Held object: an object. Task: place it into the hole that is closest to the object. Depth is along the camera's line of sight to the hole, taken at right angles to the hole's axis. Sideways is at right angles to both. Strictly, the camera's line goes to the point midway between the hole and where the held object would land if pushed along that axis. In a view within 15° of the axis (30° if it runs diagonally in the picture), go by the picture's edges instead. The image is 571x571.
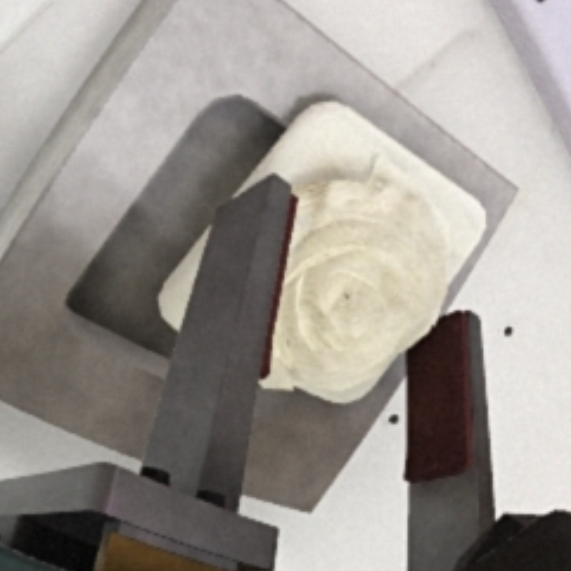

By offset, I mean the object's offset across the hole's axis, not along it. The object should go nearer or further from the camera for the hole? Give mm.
Nearer, 12.9 mm.
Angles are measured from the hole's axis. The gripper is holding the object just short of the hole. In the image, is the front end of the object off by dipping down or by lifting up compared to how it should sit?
up
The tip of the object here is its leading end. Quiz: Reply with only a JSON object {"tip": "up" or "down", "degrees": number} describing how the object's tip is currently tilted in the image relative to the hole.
{"tip": "up", "degrees": 5}
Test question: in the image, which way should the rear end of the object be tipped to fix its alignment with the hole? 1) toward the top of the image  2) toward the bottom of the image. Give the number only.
1
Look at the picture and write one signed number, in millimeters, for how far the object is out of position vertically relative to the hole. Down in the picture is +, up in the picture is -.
-14.4 mm
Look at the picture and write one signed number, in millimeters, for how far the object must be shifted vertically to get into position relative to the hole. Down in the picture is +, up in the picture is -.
+14.4 mm
